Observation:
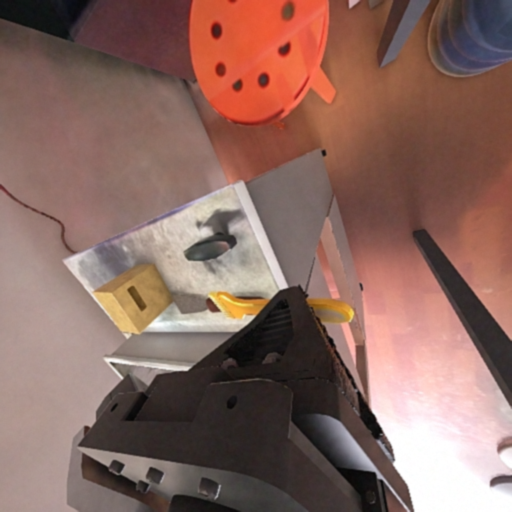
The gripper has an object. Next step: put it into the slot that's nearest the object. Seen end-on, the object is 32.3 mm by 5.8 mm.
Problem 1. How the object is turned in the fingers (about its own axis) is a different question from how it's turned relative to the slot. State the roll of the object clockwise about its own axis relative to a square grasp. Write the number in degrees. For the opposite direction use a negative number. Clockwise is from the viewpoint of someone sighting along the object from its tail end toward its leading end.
1

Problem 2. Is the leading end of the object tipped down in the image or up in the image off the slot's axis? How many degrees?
0 degrees

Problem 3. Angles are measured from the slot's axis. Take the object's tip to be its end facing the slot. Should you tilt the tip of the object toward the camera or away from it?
toward

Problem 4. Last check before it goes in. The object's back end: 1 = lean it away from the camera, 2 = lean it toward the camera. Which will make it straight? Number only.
1

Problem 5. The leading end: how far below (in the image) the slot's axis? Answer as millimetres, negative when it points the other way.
2.8
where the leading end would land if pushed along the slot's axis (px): [136, 300]
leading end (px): [219, 304]

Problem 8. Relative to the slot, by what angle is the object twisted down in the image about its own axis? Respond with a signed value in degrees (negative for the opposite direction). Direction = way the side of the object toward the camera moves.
6

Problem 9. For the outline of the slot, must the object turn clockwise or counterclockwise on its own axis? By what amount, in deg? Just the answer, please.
6 degrees clockwise
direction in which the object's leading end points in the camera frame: [-0.66, 0.15, 0.74]

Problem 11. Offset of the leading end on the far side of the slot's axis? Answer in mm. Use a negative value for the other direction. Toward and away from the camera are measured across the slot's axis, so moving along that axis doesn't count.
-0.3
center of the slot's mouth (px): [137, 298]
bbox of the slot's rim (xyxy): [127, 285, 146, 311]
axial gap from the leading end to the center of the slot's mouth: 129.0 mm
